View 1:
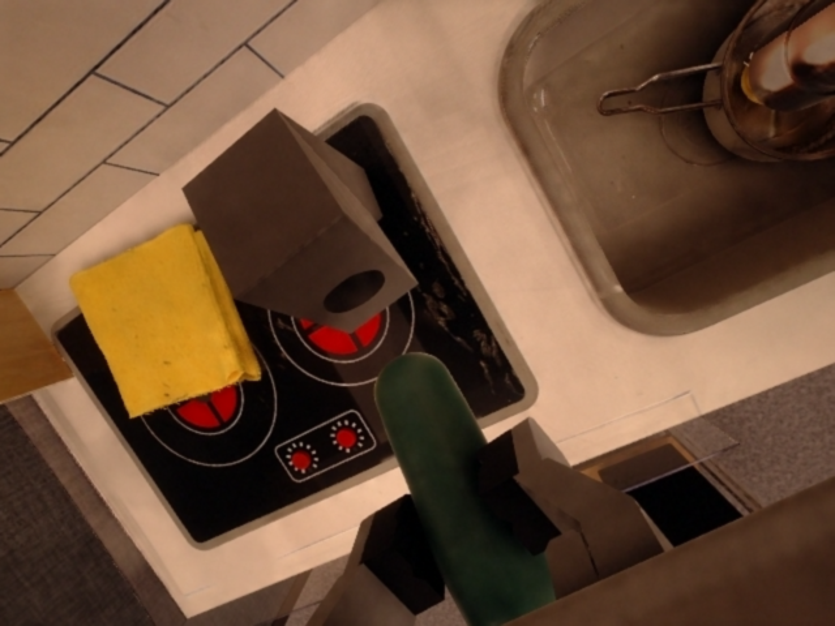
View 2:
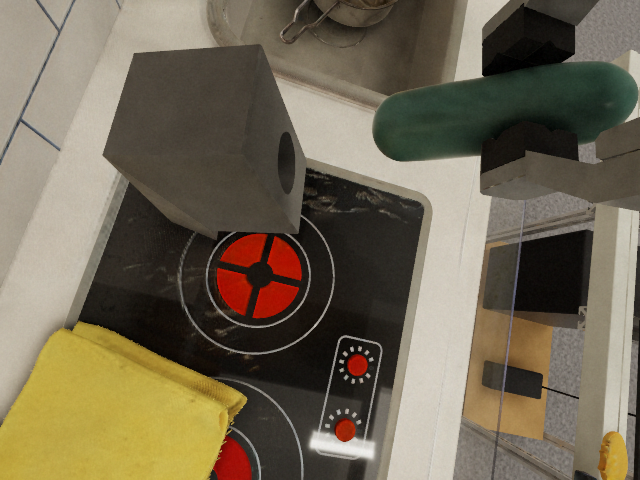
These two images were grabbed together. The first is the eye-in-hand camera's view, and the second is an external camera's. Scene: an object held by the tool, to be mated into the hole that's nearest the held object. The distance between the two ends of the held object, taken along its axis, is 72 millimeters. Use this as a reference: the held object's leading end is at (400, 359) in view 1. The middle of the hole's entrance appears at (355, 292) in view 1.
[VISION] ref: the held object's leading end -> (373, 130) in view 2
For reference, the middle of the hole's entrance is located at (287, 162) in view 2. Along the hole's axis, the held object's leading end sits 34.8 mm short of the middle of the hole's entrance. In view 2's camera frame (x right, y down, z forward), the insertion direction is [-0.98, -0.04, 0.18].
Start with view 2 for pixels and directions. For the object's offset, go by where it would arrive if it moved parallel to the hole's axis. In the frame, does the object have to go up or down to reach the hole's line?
It has to go down in the frame.
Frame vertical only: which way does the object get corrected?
Toward the bottom
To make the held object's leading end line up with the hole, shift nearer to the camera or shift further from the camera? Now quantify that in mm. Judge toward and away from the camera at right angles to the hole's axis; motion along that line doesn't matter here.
Further, 9.6 mm
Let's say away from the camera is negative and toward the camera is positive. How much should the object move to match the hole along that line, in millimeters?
-9.6 mm
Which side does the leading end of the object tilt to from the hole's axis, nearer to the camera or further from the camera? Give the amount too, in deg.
Further, 13°
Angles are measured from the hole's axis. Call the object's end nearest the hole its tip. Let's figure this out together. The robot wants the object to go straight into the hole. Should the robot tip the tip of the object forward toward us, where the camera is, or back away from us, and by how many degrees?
Forward toward us, 13 degrees.
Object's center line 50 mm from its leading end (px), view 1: (481, 534)
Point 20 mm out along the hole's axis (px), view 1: (381, 335)
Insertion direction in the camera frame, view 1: [-0.53, -0.79, 0.31]
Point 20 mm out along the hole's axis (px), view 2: (335, 162)
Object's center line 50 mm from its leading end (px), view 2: (538, 110)
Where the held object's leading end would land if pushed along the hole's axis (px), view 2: (278, 132)
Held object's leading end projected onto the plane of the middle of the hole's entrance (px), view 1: (347, 274)
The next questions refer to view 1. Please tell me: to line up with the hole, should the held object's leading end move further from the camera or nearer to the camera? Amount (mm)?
Further, 14.9 mm
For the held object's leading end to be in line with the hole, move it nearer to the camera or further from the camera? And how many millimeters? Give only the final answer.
Further, 14.9 mm
